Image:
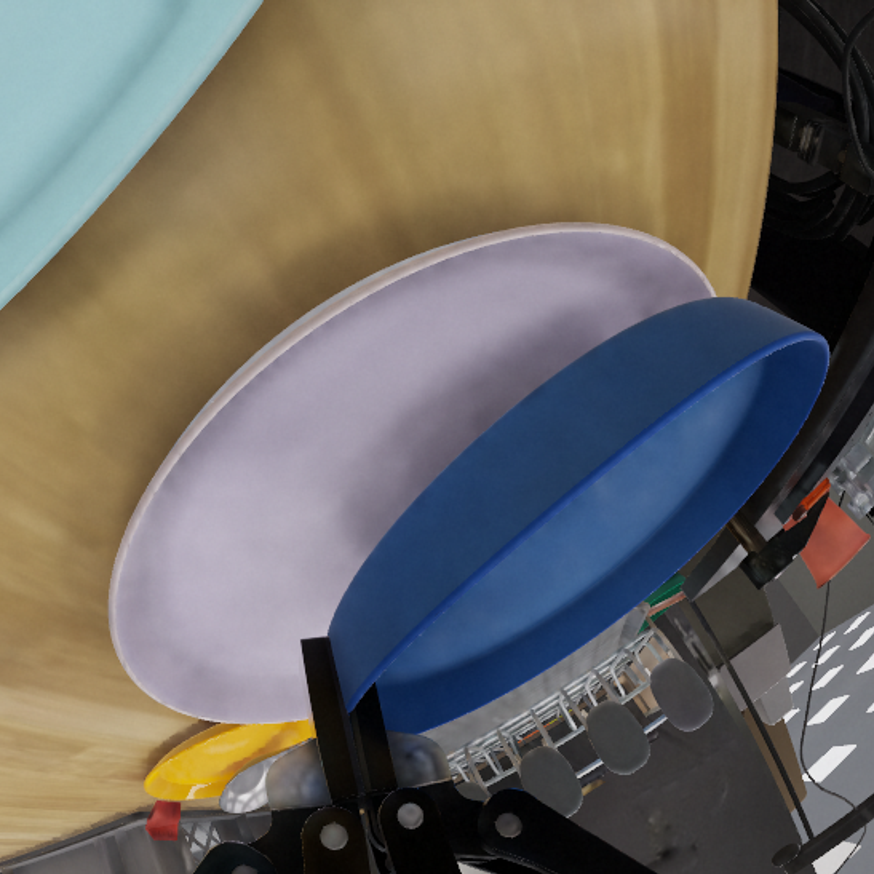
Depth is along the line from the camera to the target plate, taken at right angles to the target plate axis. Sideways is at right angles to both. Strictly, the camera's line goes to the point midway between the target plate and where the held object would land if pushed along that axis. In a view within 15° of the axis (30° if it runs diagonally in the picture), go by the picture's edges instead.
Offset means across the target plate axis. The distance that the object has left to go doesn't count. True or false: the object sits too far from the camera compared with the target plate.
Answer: False
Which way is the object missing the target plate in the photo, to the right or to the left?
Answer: It's missing it to the right.
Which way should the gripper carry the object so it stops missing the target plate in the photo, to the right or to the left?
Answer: It should carry it to the left.
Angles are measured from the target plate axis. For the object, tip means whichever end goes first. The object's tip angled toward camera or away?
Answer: toward
